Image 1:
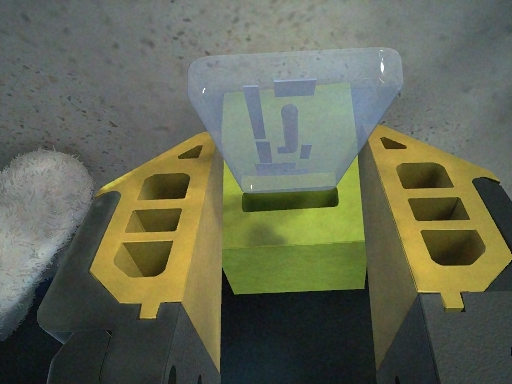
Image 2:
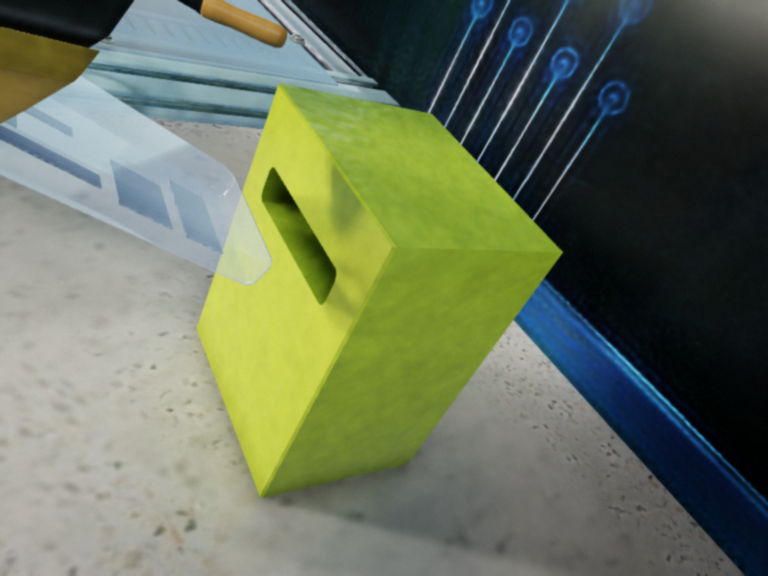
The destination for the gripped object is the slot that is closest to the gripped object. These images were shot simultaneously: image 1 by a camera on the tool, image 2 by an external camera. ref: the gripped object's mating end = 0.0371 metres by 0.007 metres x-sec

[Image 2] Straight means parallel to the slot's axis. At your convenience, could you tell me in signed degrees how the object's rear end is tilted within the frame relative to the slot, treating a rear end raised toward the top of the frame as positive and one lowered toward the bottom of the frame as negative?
+22°
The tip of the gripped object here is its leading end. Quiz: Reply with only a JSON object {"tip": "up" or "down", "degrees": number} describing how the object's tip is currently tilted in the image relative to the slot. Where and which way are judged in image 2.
{"tip": "down", "degrees": 22}
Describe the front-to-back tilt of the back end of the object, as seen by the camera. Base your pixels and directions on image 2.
Leaning toward the camera
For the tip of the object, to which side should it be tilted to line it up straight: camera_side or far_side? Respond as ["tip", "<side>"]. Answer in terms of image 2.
["tip", "camera_side"]
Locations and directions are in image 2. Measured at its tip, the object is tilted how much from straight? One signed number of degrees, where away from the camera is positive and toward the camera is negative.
+13°
